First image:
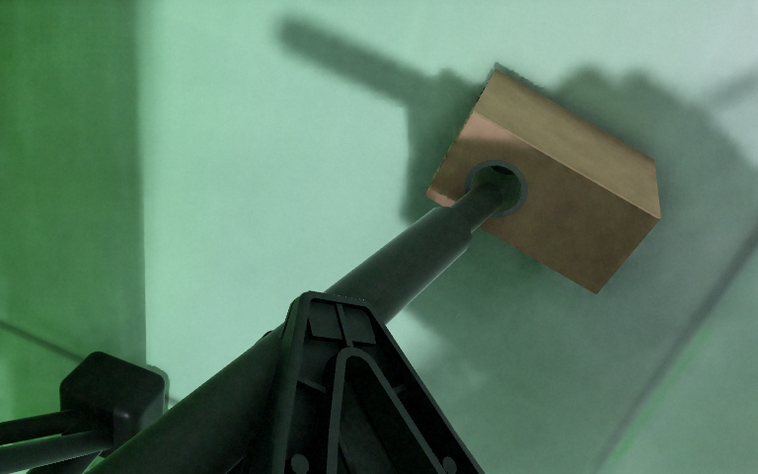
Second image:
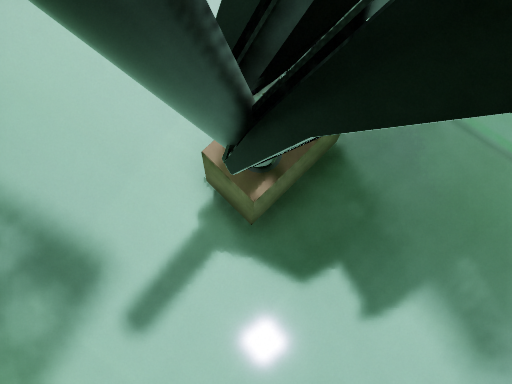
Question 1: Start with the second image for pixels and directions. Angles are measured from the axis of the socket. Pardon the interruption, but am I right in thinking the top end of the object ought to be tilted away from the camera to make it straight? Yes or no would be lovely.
Yes

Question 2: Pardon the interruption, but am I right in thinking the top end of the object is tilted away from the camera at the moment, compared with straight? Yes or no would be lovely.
No

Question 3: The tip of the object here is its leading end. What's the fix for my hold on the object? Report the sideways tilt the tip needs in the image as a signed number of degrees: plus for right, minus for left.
-5°

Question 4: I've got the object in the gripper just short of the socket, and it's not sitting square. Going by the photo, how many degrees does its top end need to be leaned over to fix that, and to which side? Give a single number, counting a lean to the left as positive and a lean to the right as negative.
-5°

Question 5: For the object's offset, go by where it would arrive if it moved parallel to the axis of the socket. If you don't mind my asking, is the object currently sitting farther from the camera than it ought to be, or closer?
closer

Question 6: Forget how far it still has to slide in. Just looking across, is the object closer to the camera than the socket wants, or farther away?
closer

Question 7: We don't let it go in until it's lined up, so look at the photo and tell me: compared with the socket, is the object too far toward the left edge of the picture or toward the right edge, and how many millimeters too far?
Toward the right edge, 1 mm

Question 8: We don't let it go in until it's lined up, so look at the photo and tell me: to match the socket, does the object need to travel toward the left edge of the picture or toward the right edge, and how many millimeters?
Toward the left edge, 1 mm

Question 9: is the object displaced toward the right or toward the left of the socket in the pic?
toward the right
